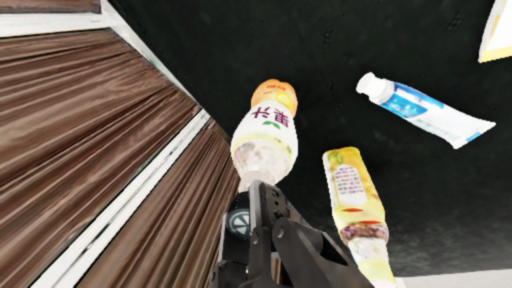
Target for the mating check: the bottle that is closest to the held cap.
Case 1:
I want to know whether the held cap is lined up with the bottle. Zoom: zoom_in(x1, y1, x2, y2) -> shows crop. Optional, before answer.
zoom_in(200, 160, 300, 260)
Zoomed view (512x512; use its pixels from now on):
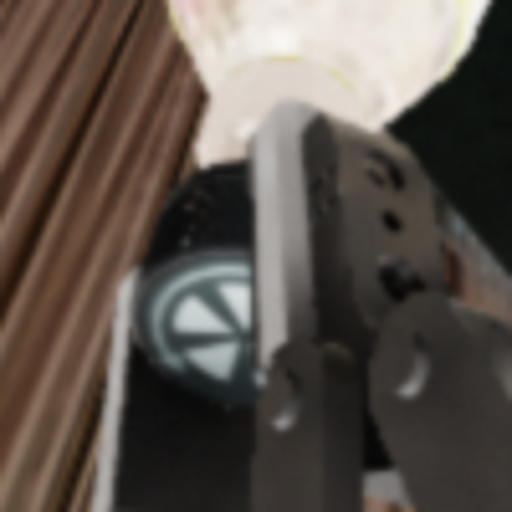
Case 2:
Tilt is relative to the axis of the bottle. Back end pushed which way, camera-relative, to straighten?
Away from the camera.
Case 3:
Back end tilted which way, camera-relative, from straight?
Toward the camera.
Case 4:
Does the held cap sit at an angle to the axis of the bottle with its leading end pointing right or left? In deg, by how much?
left, 0.2°
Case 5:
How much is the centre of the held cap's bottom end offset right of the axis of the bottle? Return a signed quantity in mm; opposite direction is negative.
0.4
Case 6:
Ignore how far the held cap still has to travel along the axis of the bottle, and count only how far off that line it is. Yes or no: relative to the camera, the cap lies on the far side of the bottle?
Yes
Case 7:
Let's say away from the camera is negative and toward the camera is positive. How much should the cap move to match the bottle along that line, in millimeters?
+2.5 mm
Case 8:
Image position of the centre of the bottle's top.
(276, 175)
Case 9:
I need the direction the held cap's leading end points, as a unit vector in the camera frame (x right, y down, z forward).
[0.14, -0.45, 0.88]
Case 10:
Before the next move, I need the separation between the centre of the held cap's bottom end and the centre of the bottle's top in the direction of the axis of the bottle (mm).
10.5 mm
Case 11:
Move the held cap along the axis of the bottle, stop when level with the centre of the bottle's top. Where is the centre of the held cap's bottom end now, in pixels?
(277, 186)
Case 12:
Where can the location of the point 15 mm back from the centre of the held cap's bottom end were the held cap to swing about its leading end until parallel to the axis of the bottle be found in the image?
(243, 339)
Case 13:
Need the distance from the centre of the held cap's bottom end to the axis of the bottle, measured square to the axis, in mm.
2.5 mm
